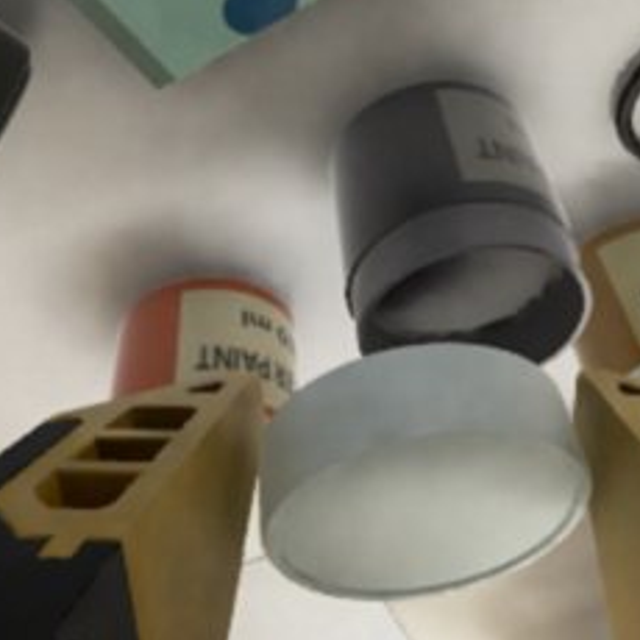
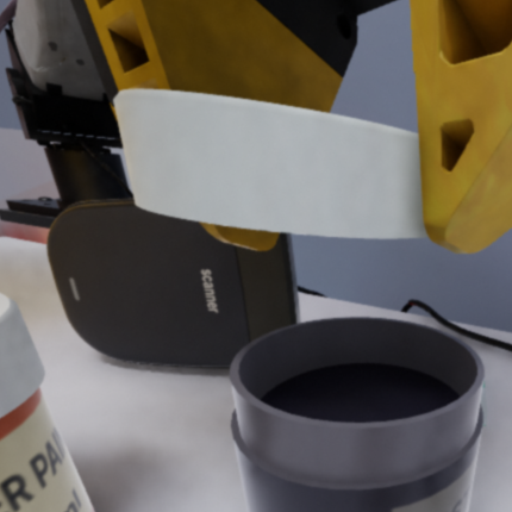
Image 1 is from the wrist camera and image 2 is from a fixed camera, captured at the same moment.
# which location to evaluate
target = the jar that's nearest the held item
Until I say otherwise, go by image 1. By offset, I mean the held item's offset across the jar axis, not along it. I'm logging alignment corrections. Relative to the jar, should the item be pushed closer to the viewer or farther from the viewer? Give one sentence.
It should be pushed farther from the viewer.
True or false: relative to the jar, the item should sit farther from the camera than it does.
True
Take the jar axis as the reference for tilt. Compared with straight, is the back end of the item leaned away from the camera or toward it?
Toward the camera
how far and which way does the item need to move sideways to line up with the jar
16.2 mm right
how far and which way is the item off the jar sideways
16.2 mm left
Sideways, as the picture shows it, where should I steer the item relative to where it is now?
Further right
